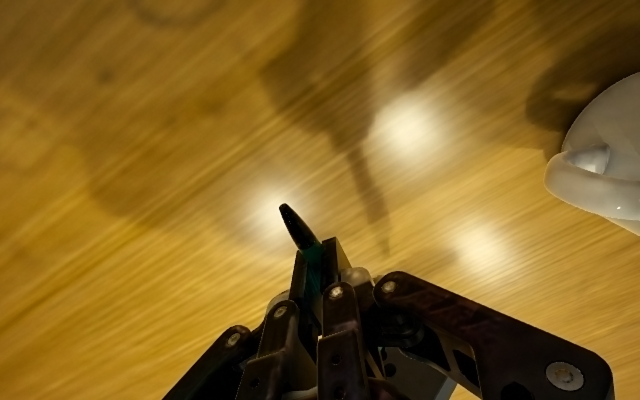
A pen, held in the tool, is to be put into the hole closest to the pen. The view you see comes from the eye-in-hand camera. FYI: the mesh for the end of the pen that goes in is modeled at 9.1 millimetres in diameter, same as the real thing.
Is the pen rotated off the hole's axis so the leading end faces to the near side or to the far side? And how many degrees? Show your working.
If it were straight, the pen would be seen about 39° from end-on
It's seen about 27° from end-on
Its tail end leans 39 - 27 = 12° to the near side, so its leading end points to the far side
Answer: far side, 12°
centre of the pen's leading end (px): (382, 356)
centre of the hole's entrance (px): (389, 370)
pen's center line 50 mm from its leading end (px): (357, 318)
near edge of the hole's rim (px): (392, 376)
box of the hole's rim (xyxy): [382, 363, 396, 376]
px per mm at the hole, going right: 1.5
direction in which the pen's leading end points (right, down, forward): [0.40, 0.72, 0.57]
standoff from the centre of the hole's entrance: 14.3 mm
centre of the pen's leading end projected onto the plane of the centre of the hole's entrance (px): (390, 370)
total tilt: 12°
